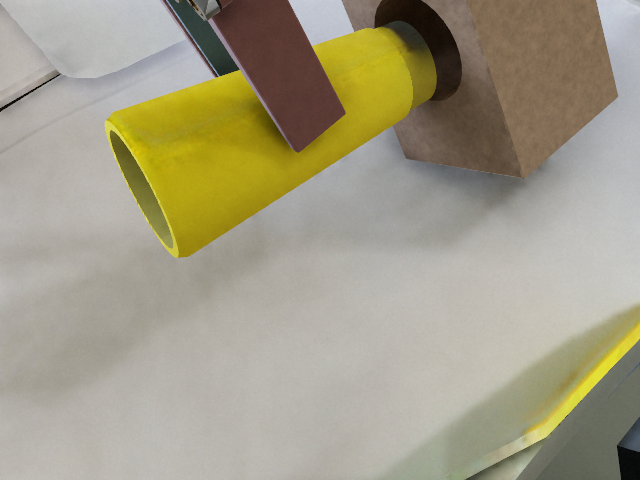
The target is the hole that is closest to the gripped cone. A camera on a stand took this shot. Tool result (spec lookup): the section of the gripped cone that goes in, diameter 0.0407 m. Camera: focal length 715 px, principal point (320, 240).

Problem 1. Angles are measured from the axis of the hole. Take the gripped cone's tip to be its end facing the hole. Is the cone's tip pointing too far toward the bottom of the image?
Yes
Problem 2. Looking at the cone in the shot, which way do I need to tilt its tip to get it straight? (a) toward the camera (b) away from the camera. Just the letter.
b
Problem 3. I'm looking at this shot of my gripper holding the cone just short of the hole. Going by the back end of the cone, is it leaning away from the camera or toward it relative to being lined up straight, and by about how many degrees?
Away from the camera, 3.3°
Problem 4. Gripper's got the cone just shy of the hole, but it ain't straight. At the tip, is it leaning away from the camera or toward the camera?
Toward
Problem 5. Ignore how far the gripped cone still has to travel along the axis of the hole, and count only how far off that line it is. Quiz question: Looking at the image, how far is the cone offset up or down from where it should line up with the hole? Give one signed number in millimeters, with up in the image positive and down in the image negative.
-2 mm
